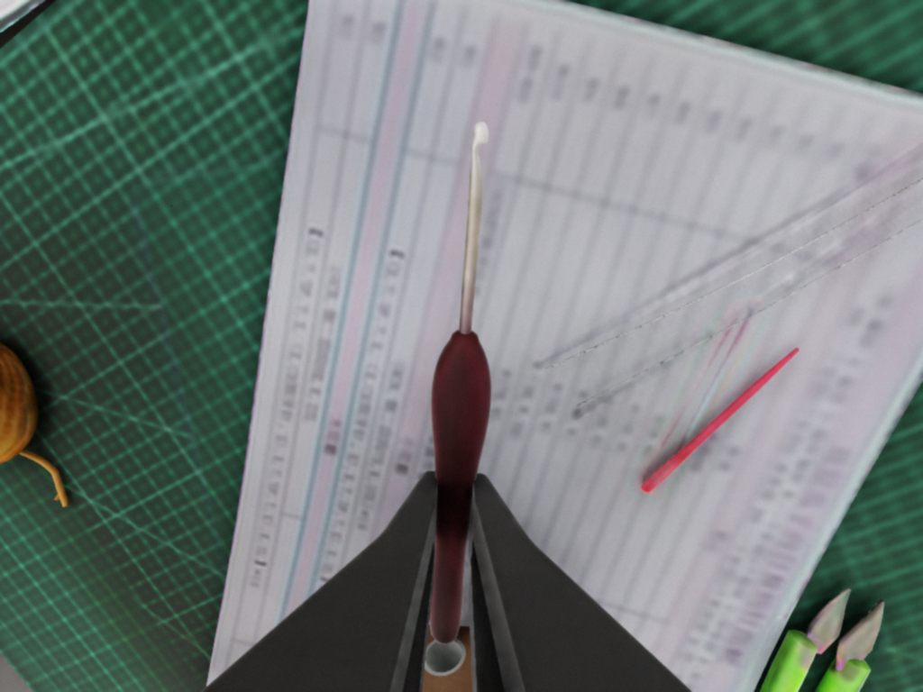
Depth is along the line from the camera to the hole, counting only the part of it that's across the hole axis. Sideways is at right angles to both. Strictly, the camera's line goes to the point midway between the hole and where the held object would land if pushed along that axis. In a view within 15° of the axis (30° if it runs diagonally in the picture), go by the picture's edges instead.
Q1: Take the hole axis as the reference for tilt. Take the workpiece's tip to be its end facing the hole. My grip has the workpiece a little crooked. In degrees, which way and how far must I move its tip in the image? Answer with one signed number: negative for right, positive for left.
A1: -16.1°

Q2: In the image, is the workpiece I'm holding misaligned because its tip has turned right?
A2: No

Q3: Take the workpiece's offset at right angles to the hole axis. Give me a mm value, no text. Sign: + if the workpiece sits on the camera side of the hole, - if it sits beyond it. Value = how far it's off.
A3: -4

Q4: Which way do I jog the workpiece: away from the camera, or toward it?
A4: toward

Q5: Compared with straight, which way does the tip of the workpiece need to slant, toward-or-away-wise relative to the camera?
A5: Toward the camera

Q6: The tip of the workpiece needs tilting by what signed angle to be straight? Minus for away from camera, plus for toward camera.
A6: +10.7°

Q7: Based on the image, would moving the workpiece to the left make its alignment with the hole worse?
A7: No

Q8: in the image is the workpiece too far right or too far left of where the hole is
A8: too far right
